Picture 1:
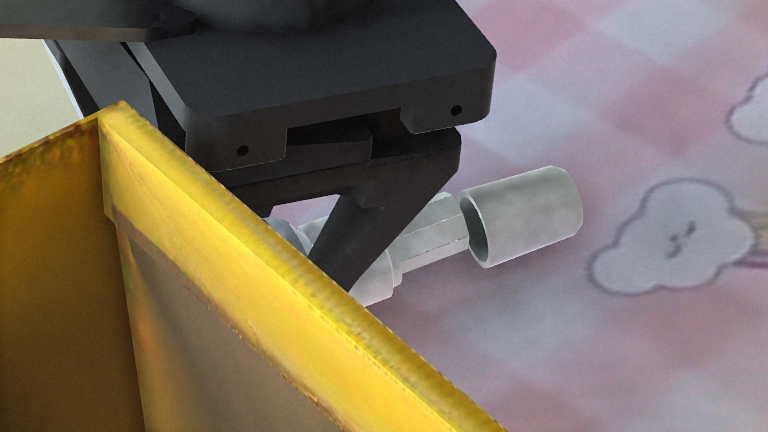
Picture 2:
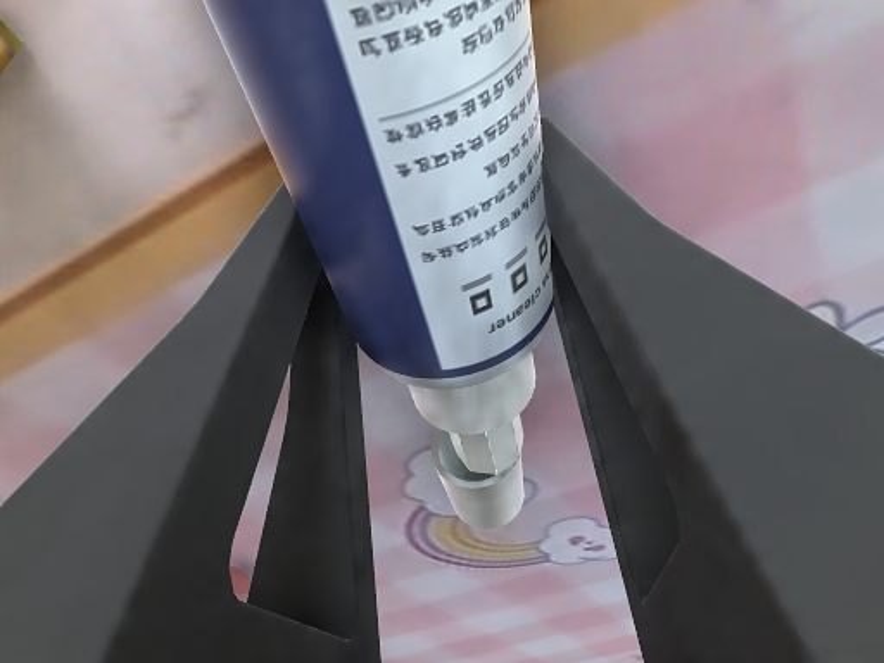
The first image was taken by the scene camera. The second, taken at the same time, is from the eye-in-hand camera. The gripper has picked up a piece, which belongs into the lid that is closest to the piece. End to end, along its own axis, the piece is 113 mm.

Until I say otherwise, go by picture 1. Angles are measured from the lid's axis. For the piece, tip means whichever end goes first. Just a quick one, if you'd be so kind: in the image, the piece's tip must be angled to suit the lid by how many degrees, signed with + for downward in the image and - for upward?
+2°
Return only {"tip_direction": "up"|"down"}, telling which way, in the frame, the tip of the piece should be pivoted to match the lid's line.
{"tip_direction": "down"}
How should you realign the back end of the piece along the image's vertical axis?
Tilt it up
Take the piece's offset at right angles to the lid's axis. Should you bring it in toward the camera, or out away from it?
In toward the camera
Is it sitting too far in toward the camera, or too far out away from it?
Too far out away from it
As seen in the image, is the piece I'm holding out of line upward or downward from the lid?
upward
